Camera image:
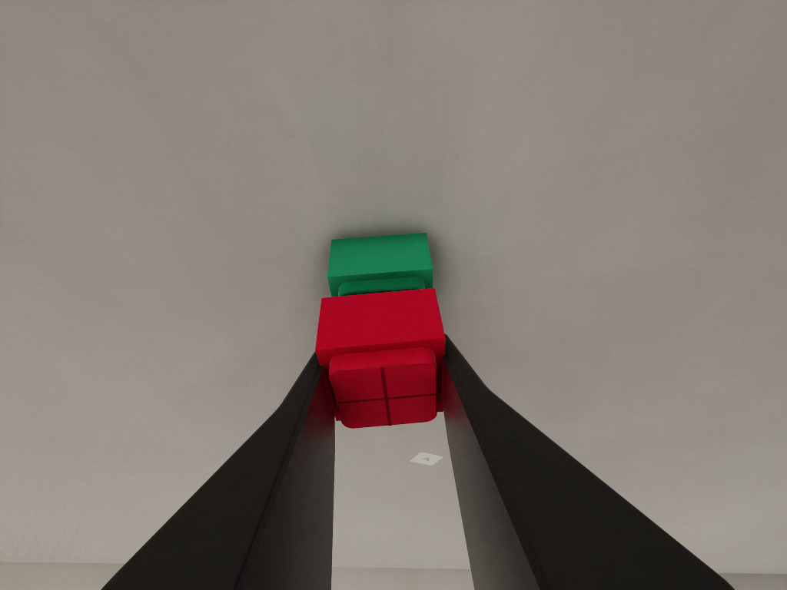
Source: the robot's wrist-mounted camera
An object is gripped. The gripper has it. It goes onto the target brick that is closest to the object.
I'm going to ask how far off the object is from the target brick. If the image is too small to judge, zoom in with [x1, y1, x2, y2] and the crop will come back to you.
[280, 250, 480, 450]
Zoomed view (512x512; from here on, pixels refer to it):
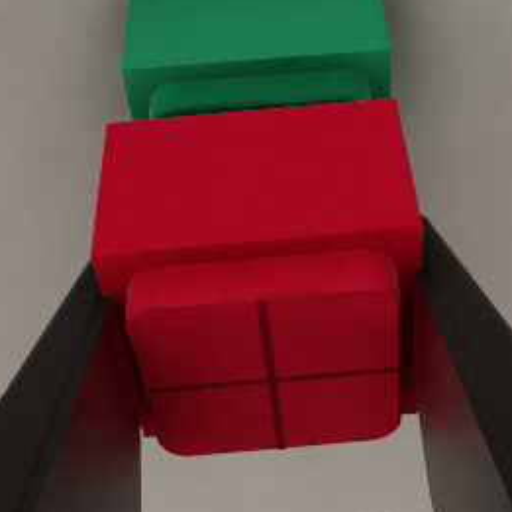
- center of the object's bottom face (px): (263, 210)
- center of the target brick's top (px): (267, 181)
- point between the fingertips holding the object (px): (274, 275)
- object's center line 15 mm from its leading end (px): (268, 310)
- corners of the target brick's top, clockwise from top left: (143, 110), (375, 94), (374, 243), (173, 257)
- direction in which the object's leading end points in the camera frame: [-0.06, -0.65, 0.76]
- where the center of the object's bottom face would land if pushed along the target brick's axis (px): (262, 176)
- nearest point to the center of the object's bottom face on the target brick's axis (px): (268, 215)

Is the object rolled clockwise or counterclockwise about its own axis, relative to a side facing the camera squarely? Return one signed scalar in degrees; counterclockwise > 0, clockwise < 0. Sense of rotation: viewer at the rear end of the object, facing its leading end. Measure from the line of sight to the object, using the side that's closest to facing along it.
+3

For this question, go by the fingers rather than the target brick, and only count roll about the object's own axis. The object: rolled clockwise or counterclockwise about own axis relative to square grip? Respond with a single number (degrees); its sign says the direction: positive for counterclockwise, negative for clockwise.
0

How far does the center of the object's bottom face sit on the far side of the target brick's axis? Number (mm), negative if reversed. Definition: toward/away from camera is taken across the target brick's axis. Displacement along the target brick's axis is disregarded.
-1

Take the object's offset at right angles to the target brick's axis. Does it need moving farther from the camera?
Yes.

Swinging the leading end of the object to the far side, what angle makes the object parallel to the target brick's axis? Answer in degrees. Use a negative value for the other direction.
-3

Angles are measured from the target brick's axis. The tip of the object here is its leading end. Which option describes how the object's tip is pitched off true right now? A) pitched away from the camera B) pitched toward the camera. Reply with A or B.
A

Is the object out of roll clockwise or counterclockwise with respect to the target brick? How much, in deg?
1° counterclockwise
